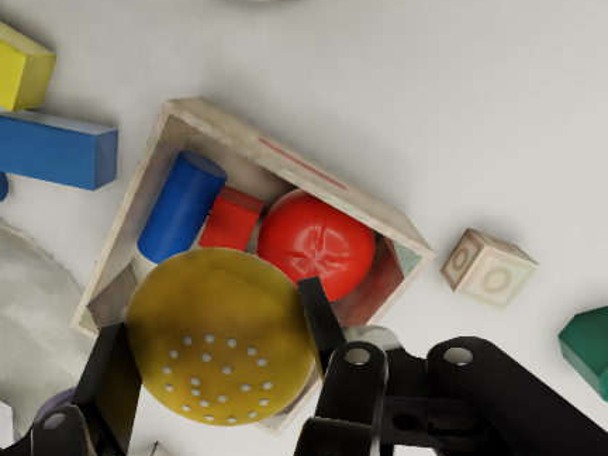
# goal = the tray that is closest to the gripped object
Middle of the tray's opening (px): [231, 294]
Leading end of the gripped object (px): [221, 332]
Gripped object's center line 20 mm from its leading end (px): [209, 365]
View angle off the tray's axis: 27.8°
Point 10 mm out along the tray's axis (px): [227, 304]
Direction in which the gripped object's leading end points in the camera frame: [0.18, -0.42, 0.89]
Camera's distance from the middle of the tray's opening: 20.9 cm
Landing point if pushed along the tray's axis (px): [242, 271]
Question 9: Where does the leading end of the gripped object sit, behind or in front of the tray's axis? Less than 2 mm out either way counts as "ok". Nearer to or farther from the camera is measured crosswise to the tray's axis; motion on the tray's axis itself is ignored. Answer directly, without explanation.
In front
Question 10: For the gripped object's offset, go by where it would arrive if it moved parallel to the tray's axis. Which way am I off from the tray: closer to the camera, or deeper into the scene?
Closer to the camera.
